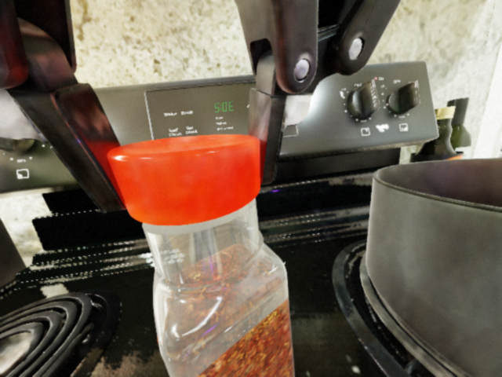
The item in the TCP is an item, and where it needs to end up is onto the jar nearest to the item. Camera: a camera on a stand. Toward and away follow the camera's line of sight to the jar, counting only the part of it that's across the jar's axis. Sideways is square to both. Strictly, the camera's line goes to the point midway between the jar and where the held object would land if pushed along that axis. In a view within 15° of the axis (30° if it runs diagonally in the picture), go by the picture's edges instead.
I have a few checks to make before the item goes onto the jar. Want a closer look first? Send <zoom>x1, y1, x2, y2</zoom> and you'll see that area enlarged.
<zoom>90, 90, 290, 290</zoom>
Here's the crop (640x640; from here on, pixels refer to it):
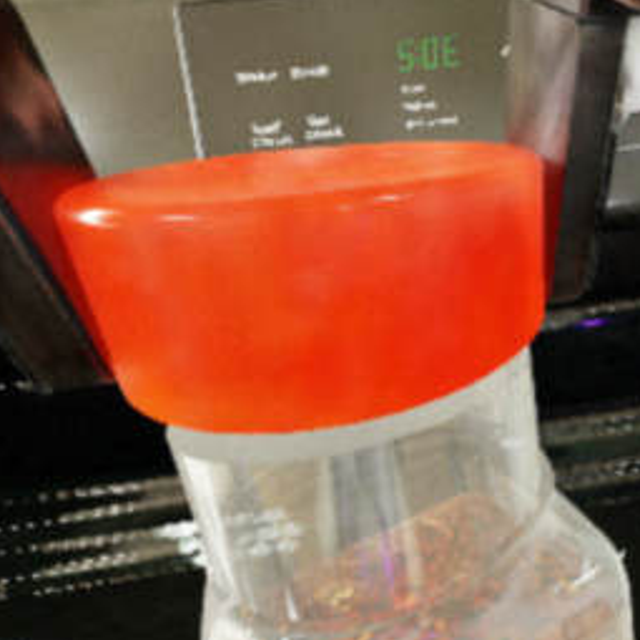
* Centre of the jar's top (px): (364, 368)
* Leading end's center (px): (355, 318)
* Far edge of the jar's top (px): (356, 330)
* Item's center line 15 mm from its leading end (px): (336, 216)
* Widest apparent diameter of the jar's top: 373 px
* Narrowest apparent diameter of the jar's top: 115 px
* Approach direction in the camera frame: [0.12, 0.96, 0.25]
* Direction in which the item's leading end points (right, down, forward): [0.04, 0.91, 0.40]
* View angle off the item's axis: 68 deg
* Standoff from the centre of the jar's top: 7.8 mm
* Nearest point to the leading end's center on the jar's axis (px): (353, 318)
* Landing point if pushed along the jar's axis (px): (365, 368)
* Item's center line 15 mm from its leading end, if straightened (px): (334, 214)

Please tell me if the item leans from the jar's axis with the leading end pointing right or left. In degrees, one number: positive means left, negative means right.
+1

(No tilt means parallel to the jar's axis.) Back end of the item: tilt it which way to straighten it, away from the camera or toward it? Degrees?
Away from the camera, 10°

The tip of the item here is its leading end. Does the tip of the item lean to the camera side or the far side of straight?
It leans to the far side, by 10°.
